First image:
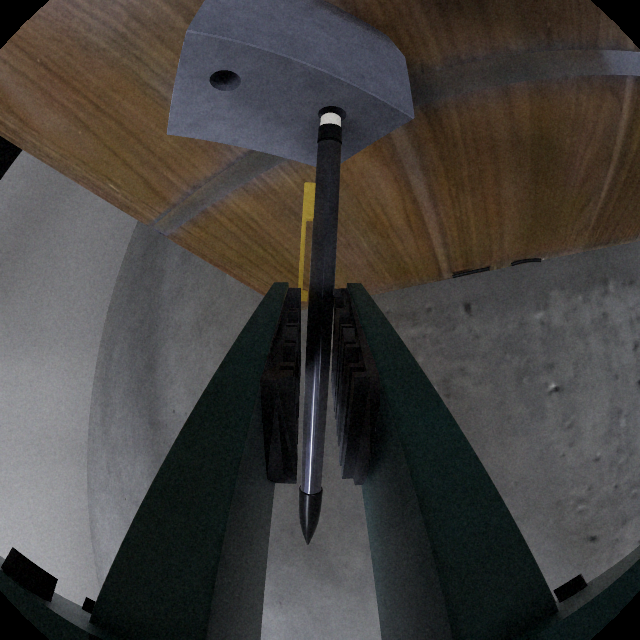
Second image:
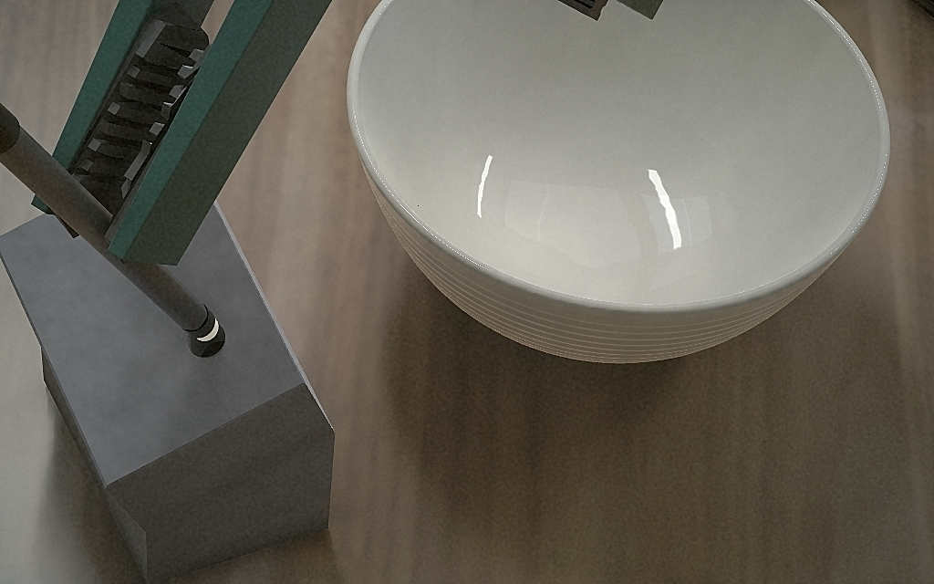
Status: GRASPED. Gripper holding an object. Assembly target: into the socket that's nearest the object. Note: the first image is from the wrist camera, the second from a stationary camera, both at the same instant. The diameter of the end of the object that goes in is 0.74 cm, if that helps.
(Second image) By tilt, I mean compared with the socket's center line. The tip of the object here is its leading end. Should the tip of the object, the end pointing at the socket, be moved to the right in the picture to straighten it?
No
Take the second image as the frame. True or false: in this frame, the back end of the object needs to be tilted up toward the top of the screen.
True
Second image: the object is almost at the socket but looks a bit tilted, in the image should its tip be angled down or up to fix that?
its tip should be angled down.
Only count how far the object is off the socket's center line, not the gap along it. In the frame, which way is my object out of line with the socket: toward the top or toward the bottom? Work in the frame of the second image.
top
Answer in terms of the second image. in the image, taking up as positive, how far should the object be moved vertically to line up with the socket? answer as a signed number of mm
-1.5 mm
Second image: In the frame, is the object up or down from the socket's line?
It's up from the line in the frame.
